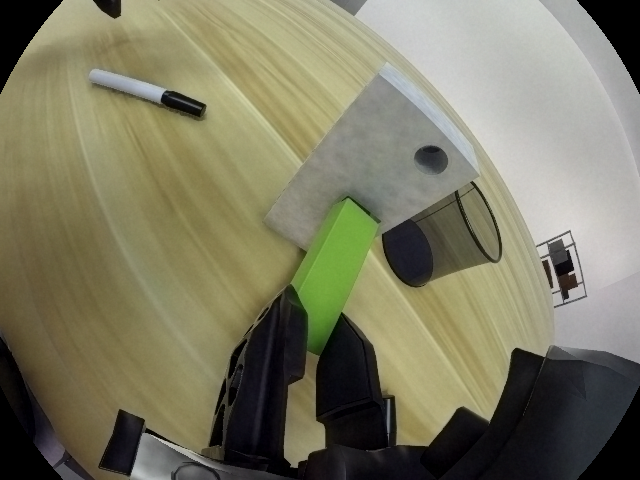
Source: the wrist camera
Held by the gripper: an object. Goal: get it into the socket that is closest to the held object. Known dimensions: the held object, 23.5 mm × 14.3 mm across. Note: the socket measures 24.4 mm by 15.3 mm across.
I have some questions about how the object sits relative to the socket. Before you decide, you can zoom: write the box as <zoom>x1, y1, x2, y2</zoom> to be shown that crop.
<zoom>230, 160, 450, 380</zoom>
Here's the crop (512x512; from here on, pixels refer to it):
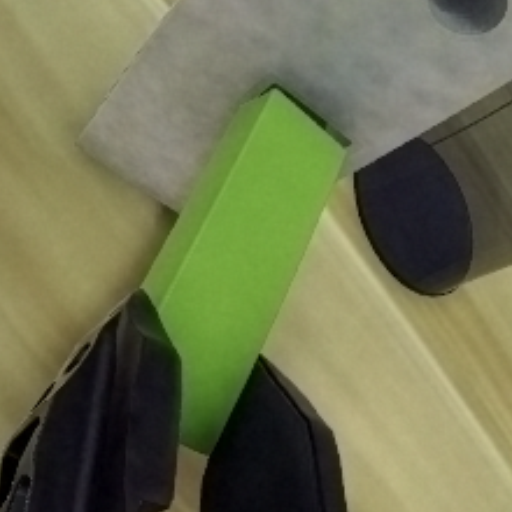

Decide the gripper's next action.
Swing the object's tail end 5° right and 10° towards the camera, pivoting on its leading end. Turn it 6° counterclockwise, as seen from its tail end. Shift the object 5 mm away from the camera. Then slide it straight in.

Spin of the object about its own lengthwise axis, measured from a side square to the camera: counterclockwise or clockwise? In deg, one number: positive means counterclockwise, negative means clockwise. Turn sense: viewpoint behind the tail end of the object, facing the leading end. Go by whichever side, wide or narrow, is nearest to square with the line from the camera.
-27

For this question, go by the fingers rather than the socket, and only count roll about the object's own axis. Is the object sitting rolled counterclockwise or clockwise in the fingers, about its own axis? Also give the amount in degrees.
2° clockwise
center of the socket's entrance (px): (295, 127)
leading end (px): (294, 127)
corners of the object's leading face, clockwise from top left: (239, 104), (275, 86), (348, 151), (309, 163)
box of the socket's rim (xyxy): [239, 82, 353, 167]
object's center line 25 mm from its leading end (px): (250, 217)
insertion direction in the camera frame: [0.34, -0.76, 0.56]
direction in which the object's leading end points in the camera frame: [0.43, -0.81, 0.40]
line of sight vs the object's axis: 57°
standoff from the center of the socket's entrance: 4 mm
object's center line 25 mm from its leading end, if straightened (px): (263, 212)
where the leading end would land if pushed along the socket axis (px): (298, 114)
